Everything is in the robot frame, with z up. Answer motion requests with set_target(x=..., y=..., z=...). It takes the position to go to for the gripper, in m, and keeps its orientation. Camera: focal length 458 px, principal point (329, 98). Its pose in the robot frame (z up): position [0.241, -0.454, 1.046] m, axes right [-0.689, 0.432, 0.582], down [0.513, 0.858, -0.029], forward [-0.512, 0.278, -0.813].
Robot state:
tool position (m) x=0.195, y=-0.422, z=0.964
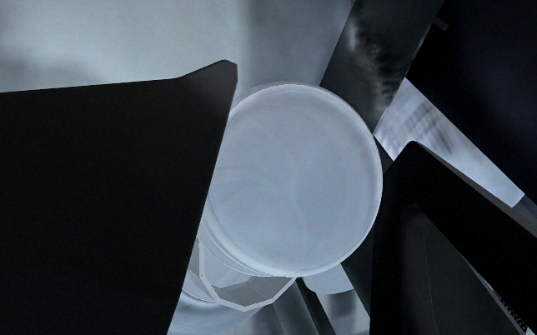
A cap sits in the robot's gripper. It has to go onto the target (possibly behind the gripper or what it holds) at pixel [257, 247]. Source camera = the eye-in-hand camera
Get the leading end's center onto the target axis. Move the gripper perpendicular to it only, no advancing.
set_target(x=0.200, y=-0.397, z=0.964)
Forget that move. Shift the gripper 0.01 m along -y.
set_target(x=0.195, y=-0.432, z=0.964)
